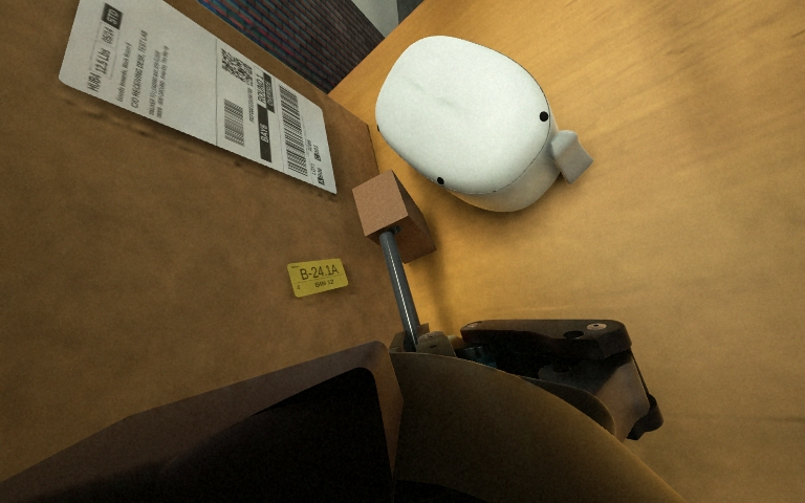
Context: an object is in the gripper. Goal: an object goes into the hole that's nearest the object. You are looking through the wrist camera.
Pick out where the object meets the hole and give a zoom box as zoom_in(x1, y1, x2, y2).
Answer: zoom_in(320, 190, 430, 300)
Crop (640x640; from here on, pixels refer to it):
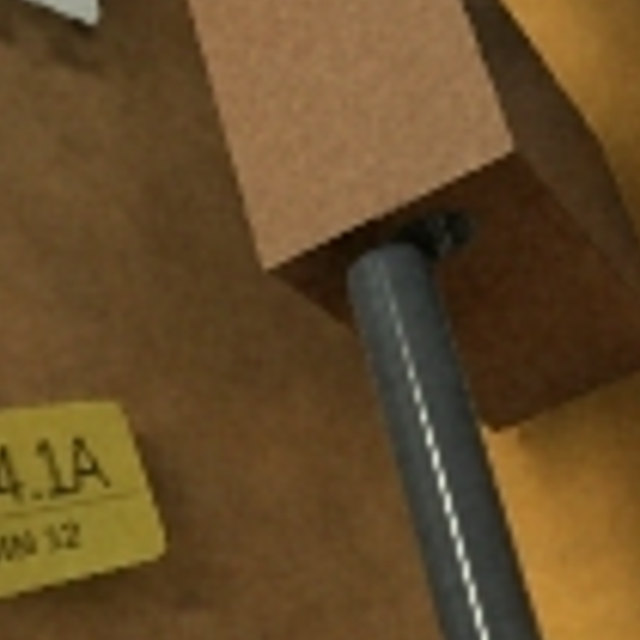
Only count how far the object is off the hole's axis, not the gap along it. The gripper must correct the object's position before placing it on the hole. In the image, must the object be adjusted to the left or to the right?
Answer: To the right
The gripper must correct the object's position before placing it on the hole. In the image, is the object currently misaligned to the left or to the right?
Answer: To the left
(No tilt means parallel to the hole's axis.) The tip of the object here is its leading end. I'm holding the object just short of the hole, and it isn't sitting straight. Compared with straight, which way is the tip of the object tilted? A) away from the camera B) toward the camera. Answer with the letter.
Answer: A
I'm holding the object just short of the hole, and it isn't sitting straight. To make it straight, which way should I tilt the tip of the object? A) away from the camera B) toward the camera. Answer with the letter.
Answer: B
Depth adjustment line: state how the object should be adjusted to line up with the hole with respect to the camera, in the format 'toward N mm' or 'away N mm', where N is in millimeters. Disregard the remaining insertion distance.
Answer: away 3 mm
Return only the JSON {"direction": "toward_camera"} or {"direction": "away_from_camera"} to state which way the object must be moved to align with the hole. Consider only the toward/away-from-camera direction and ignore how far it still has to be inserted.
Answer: {"direction": "away_from_camera"}
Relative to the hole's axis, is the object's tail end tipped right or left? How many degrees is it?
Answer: 1° left
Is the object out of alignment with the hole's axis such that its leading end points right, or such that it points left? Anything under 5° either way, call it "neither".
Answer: neither
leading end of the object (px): (386,263)
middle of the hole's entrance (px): (429,239)
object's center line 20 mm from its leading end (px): (424,399)
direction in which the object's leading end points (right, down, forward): [-0.26, -0.85, 0.46]
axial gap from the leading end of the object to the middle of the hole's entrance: 3 mm
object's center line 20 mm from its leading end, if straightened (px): (429,402)
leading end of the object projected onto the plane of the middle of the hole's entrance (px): (380,245)
